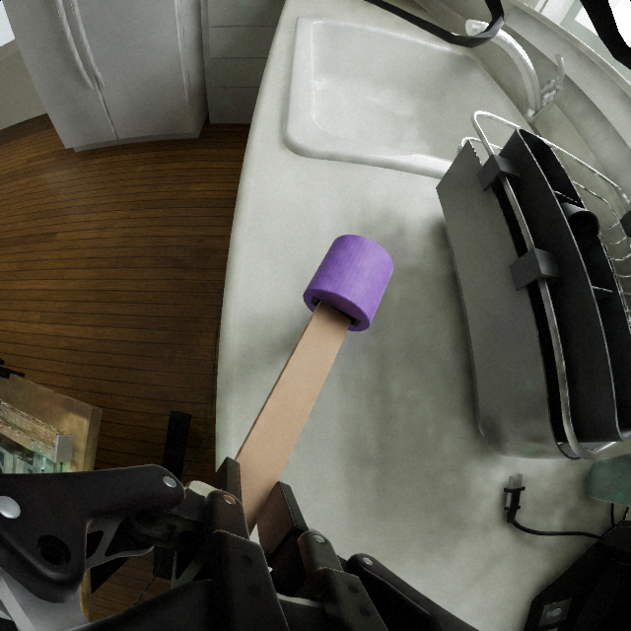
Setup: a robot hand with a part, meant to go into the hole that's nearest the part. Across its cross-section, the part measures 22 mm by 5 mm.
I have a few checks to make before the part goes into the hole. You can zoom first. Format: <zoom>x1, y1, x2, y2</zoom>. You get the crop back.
<zoom>240, 250, 440, 450</zoom>
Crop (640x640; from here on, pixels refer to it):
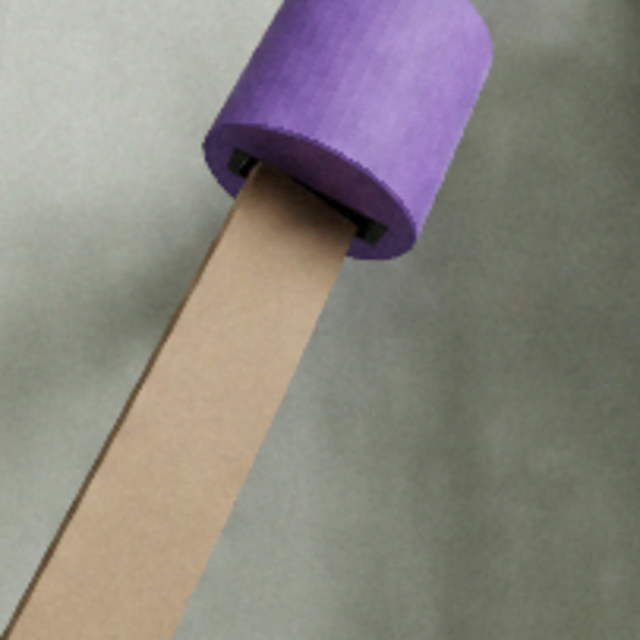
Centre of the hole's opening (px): (306, 197)
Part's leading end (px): (305, 198)
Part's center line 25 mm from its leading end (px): (252, 306)
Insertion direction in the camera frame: [0.44, -0.82, 0.36]
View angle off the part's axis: 54°
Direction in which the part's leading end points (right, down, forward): [0.39, -0.74, 0.55]
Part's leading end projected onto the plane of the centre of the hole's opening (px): (308, 192)
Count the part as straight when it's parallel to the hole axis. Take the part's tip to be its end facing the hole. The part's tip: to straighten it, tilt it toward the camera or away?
Toward, by 12°.
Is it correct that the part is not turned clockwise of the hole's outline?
No
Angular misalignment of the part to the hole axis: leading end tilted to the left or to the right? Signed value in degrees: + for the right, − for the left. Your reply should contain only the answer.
-1
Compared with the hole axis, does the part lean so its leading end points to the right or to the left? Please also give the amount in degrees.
1° left
